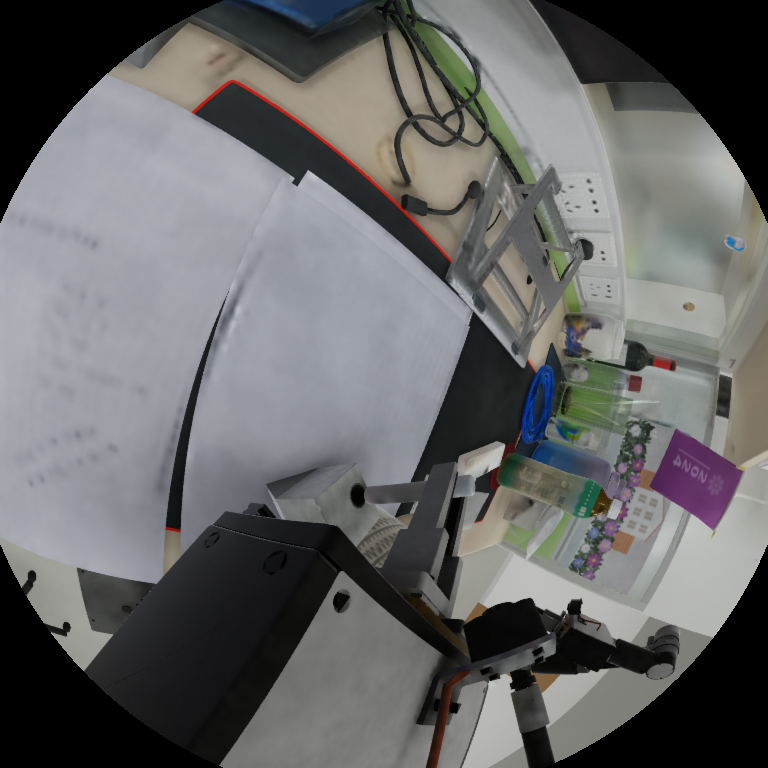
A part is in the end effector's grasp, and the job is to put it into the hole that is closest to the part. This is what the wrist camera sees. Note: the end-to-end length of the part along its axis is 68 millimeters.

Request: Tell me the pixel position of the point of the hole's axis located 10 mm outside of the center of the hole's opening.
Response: [371, 494]
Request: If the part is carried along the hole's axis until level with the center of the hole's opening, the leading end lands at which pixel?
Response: [362, 496]
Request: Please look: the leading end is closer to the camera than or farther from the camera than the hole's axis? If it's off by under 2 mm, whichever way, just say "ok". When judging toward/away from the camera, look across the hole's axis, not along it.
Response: Farther
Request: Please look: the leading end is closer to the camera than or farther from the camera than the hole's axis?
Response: Farther
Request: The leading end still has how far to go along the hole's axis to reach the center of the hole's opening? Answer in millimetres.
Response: 5 mm
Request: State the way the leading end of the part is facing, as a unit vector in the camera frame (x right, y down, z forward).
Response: [-0.84, 0.26, 0.47]
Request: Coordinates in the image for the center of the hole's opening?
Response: [358, 495]
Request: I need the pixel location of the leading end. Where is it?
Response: [368, 495]
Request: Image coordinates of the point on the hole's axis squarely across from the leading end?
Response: [364, 495]
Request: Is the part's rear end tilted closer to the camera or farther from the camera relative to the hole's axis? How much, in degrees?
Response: 1° farther
